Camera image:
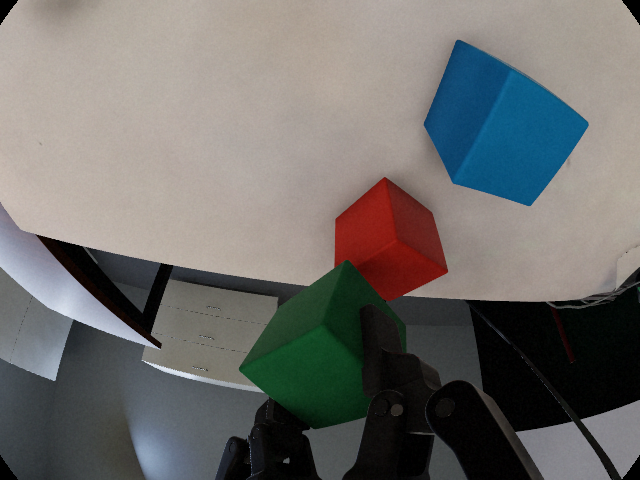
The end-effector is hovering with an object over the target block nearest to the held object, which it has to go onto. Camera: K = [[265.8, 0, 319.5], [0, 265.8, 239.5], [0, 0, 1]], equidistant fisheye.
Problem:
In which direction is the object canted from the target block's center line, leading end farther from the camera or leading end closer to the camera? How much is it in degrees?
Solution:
Farther, 32°

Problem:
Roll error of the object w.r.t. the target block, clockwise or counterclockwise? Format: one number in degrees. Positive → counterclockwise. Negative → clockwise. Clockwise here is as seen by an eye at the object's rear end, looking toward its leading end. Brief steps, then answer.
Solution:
Across its leading end, its midline runs from [310, 284] to [369, 345]
Matched to the target block, that would run from [306, 287] to [373, 342]
So it's rolled about 7° clockwise
Answer: -7

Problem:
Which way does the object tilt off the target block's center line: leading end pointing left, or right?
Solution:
Right

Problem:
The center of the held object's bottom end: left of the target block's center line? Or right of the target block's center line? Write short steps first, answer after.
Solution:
Leading end at [341, 316], target block at [392, 277]
Gap along the axis ≈ 24.7 mm
Pushed straight on, it lands at [341, 276]
Its miss has a component of 50.9 px left
Scale that way ≈ 1.74 px/mm
Offset = 50.9 / 1.74 = 29.3 mm
Answer: Left

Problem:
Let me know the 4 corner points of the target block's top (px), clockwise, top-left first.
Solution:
[332, 280], [396, 240], [449, 272], [389, 302]

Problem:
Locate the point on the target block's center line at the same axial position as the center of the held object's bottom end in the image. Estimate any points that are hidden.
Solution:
[396, 317]

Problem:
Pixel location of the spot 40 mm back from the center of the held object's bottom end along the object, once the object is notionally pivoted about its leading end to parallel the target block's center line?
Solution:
[339, 392]
